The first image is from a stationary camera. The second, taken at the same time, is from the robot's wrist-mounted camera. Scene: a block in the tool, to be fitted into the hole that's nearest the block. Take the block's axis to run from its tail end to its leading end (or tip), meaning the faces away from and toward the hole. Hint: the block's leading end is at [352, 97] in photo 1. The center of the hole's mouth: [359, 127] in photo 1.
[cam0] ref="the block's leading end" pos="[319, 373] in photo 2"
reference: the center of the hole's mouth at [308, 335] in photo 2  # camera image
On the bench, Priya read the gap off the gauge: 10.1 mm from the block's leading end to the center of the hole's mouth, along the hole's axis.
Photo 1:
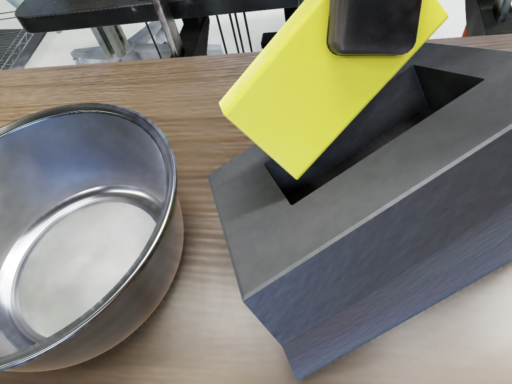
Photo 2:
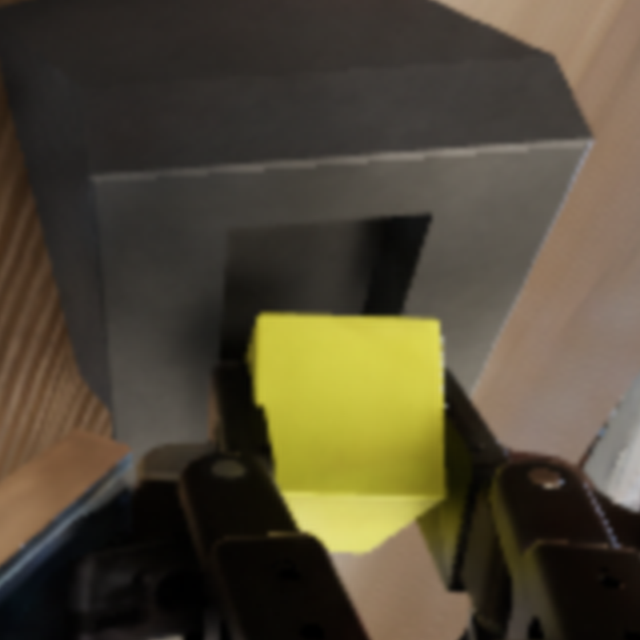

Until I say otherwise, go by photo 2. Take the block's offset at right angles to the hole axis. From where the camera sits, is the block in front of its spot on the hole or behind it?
in front
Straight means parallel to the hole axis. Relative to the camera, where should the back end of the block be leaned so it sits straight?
Toward the camera
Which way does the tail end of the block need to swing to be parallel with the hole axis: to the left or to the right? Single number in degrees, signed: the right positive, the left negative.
11
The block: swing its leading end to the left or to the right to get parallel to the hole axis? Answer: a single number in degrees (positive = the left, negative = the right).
11
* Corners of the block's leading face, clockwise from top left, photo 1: [398, 26], [452, 16], [298, 181], [278, 157]
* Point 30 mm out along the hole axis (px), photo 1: [319, 43]
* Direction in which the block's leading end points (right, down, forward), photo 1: [0.73, 0.60, 0.32]
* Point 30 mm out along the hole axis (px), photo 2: [339, 471]
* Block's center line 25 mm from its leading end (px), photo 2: [322, 505]
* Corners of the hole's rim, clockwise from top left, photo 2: [228, 229], [434, 212], [368, 415], [213, 429]
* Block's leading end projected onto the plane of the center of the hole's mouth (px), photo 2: [309, 329]
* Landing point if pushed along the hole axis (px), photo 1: [364, 124]
